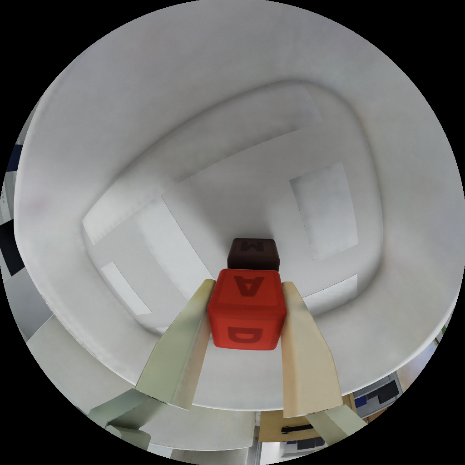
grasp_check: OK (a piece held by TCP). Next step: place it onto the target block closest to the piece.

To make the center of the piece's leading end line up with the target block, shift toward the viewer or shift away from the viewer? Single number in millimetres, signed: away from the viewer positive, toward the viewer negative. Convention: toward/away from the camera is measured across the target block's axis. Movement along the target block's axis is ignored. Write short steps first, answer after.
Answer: Leading end at (248, 290), target block at (252, 280)
Gap along the axis ≈ 9.0 mm
Pushed straight on, it lands at (249, 281)
Its miss has a component of 0.6 px away from the viewer
Scale that way ≈ 1.16 px/mm
Offset = 0.6 / 1.16 = 0.5 mm
=> -0.5
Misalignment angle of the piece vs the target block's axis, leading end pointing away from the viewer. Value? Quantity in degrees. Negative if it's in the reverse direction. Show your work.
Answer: If it were straight, the piece would be seen about 42° from end-on
It's seen about 40° from end-on
Its rear end leans 42 - 40 = 2° toward the viewer, so its leading end points away from the viewer
=> 2
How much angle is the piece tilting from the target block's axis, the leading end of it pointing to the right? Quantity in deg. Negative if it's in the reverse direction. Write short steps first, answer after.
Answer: Leading end at (248, 290)
30 mm back along its center line: (246, 328)
If it were straight, that would be at (245, 329)
The difference has a component of 0.3 px to the right
At about 2.08 px/mm, that's 0.3 / 2.08 = 0.1 mm
Its rear end leans asin(0.1 / 30) = 0° that way
=> 0
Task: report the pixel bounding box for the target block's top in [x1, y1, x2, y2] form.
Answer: [227, 259, 279, 298]
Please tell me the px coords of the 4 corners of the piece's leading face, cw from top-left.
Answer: (221, 266), (278, 268), (271, 308), (223, 306)
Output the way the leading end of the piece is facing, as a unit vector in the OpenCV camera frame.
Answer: [0.12, -0.34, 0.93]
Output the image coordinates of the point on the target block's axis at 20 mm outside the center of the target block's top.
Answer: (251, 302)
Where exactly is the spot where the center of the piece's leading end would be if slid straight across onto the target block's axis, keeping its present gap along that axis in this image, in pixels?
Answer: (252, 289)
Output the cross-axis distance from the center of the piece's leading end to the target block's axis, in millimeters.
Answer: 2.2
